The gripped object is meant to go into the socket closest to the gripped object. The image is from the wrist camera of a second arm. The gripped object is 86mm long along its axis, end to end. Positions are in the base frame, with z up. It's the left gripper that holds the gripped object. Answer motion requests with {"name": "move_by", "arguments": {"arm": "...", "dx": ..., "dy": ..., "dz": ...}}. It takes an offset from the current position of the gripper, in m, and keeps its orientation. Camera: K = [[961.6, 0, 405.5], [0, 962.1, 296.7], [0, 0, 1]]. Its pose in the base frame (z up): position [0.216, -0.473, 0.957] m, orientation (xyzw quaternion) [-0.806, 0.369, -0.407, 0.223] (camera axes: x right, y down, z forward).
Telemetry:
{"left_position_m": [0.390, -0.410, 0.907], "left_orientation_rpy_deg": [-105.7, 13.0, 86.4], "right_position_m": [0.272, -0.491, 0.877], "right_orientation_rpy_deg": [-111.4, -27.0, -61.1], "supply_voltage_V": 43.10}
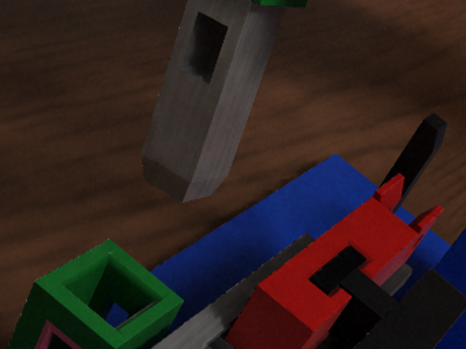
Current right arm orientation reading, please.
[-111.4, -27.0, -61.1]

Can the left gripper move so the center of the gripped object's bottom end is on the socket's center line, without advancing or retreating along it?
{"name": "move_by", "arguments": {"arm": "left", "dx": -0.007, "dy": 0.000, "dz": 0.000}}
